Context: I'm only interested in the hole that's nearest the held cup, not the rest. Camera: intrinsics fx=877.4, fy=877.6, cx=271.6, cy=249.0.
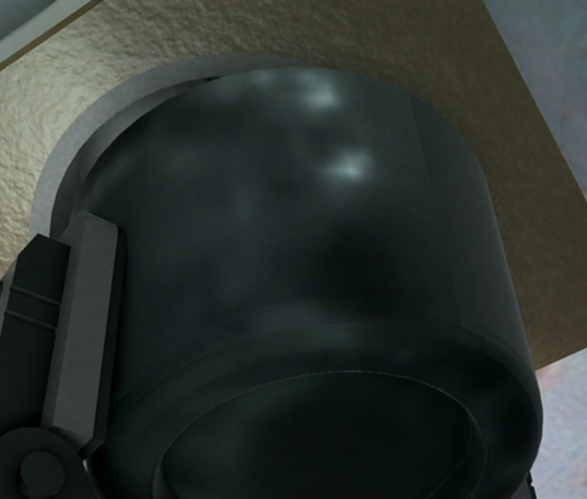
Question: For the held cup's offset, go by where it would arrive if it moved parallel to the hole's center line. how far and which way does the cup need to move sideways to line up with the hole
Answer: 7.6 mm left
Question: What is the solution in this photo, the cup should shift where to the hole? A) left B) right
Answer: A
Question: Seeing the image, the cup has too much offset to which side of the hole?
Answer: The right
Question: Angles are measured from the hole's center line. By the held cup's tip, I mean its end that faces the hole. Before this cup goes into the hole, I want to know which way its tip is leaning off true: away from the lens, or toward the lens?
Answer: Toward the lens
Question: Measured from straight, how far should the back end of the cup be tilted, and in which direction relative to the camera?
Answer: 10.6°, toward the camera
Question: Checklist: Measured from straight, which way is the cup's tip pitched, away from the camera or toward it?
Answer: The tip is pitched 10.6° toward the camera.
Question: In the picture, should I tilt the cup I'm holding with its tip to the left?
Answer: No
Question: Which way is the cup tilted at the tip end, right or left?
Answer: Left
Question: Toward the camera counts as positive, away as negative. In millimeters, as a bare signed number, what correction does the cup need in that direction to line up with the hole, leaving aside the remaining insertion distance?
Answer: -10.3
